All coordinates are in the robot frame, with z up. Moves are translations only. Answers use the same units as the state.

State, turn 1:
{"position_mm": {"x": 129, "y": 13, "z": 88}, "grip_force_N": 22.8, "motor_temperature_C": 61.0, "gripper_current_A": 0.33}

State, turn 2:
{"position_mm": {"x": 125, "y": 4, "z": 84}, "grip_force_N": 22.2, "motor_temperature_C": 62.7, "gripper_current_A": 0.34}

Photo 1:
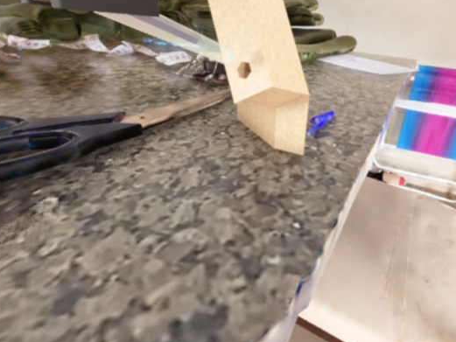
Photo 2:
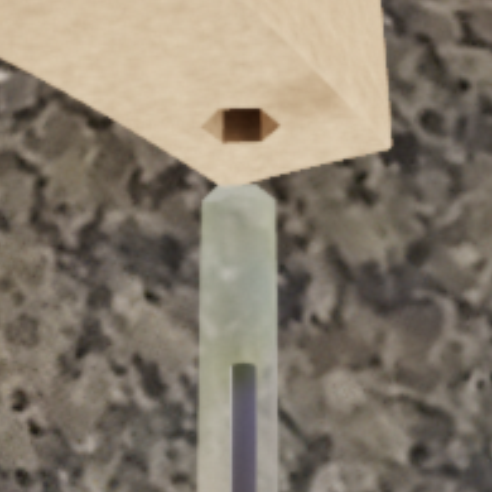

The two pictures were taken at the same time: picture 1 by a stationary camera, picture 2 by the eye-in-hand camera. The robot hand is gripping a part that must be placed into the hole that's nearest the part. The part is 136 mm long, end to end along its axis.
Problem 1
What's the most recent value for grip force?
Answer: 22.2 N
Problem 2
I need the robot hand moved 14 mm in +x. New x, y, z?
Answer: {"x": 139, "y": 4, "z": 84}
